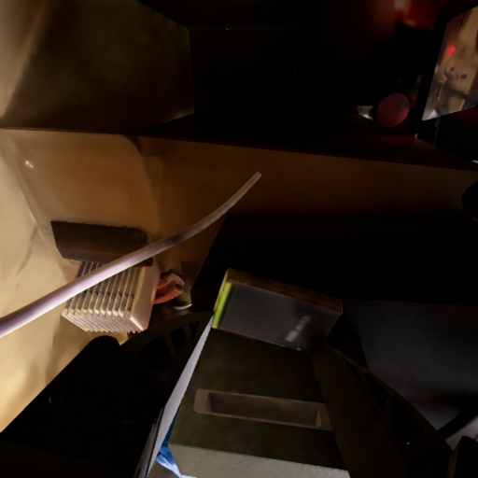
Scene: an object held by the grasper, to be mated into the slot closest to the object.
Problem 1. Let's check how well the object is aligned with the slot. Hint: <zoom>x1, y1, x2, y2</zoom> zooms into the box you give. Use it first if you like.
<zoom>140, 228, 390, 478</zoom>
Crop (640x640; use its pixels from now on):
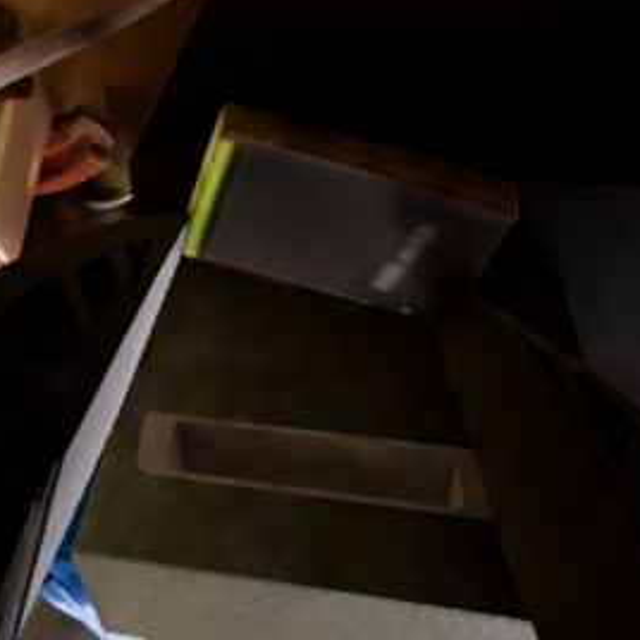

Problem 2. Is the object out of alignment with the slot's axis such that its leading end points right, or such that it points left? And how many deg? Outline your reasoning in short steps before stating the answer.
Leading end at (313, 280)
30 mm back along its center line: (352, 183)
If it were straight, that would be at (309, 171)
The difference has a component of 41.9 px right
At about 5.43 px/mm, that's 41.9 / 5.43 = 7.7 mm
Its rear end leans asin(7.7 / 30) = 15° that way, so its leading end points left
=> 15° left

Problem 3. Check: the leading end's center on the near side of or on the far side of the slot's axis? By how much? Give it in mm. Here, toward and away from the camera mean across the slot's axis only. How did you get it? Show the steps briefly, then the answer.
Leading end at (313, 280), slot at (309, 461)
Gap along the axis ≈ 34.4 mm
Pushed straight in, it lands at (316, 380)
Its miss has a component of 80.5 px to the far side
Scale that way ≈ 4.49 px/mm
Offset = 80.5 / 4.49 = 17.9 mm
=> 17.9 mm to the far side

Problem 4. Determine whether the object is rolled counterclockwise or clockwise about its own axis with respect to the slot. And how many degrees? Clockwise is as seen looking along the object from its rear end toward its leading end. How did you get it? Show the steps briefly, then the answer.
Across its leading end, its midline runs from (193, 250) to (434, 311)
Matched to the slot, that would run from (193, 249) to (434, 312)
So it's rolled about 1° counterclockwise
=> 1° counterclockwise

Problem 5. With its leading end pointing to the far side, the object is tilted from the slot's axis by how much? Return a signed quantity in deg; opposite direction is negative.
+4

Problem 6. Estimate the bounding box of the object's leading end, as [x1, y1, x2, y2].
[196, 252, 439, 321]

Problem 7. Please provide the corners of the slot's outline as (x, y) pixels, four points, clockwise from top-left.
(174, 419), (458, 453), (464, 509), (162, 469)

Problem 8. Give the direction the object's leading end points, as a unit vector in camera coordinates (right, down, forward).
[-0.19, 0.81, 0.56]

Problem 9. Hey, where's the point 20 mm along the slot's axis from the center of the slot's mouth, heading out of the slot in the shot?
(307, 405)

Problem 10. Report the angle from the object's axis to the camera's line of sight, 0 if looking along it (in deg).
38

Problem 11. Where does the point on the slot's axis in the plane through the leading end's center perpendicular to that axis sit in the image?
(305, 360)
